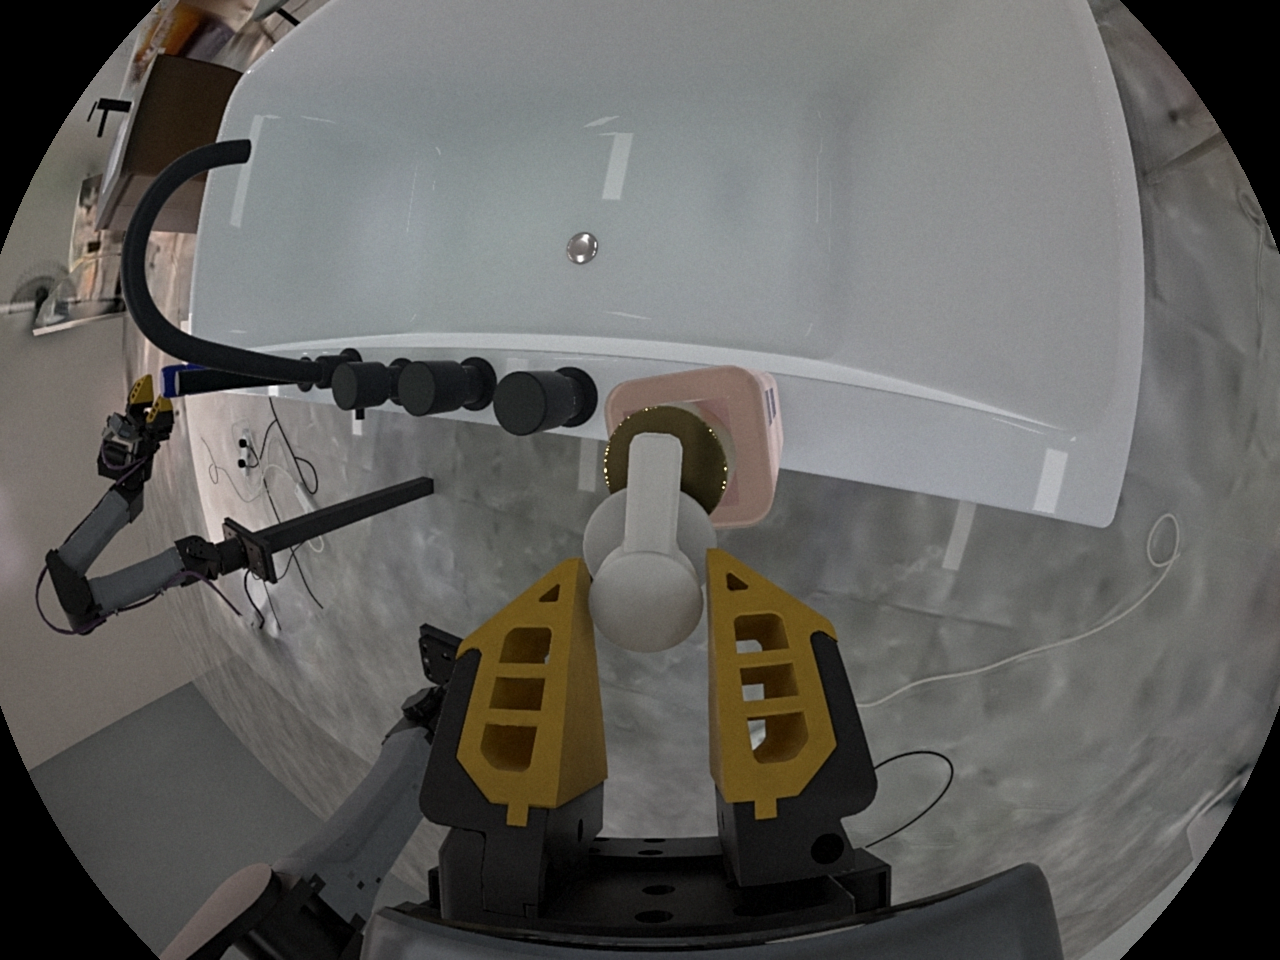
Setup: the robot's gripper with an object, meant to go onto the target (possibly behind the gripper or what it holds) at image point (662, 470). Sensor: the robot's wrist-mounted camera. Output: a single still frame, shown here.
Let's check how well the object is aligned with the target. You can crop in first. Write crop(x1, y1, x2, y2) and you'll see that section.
crop(530, 290, 890, 650)
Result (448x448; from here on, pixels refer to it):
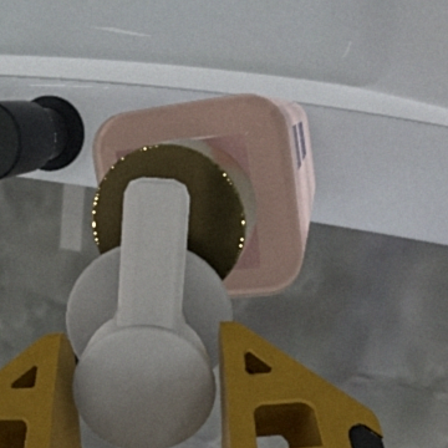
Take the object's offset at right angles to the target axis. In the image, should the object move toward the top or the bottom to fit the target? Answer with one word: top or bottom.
top
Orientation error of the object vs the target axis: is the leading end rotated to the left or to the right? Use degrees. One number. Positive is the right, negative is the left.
-16
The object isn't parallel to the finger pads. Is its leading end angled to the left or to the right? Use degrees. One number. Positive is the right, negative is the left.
0
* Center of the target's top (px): (165, 224)
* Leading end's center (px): (149, 321)
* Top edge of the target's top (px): (165, 143)
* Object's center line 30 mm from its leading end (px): (145, 375)
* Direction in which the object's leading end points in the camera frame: [0.05, -0.23, 0.97]
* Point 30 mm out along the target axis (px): (125, 253)
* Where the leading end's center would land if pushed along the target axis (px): (158, 311)
